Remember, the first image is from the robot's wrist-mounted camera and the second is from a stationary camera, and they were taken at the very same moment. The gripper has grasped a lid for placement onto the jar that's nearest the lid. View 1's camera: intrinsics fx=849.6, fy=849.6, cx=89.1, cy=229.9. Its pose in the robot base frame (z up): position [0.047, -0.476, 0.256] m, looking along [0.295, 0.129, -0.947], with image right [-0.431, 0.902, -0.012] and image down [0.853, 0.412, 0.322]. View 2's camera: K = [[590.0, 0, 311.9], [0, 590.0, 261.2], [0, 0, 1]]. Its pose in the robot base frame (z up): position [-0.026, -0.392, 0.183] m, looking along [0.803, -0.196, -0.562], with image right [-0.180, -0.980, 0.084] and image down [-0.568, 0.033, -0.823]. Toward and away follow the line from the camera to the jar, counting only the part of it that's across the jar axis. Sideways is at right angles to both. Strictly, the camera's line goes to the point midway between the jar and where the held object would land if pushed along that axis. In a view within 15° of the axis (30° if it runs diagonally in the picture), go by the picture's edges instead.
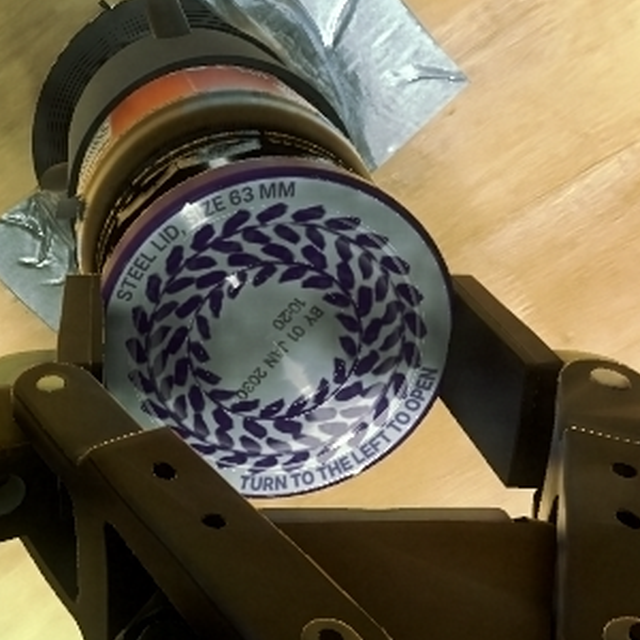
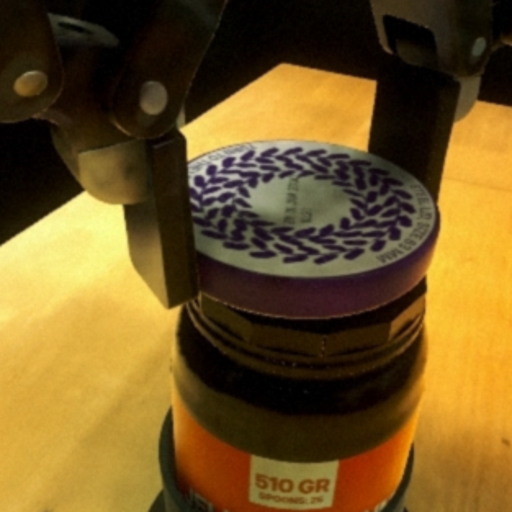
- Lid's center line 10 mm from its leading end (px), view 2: (300, 196)
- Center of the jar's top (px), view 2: (309, 254)
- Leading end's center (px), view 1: (264, 323)
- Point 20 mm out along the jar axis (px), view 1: (270, 342)
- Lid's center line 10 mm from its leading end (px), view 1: (276, 346)
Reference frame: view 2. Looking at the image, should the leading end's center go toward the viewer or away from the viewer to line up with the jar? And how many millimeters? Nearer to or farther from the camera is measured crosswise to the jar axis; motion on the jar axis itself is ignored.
1.2 mm toward
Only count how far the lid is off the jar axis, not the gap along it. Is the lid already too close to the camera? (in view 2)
No
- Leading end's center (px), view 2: (298, 231)
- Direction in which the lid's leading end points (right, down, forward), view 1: [-0.01, -0.32, 0.95]
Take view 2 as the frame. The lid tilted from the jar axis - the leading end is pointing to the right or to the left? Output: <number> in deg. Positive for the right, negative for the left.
1
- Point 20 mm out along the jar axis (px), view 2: (317, 181)
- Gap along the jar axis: 5.4 mm
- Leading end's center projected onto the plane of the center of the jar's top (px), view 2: (296, 250)
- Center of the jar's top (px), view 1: (251, 297)
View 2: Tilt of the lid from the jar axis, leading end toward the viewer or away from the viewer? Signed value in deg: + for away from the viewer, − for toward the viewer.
1
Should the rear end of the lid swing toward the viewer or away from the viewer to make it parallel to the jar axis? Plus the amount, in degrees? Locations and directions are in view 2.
1° away
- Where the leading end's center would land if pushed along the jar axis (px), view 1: (259, 311)
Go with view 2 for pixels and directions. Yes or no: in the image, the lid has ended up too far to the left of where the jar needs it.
Yes
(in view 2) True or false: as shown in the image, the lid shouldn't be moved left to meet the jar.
True
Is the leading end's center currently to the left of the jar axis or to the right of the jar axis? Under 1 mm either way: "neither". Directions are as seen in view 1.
neither
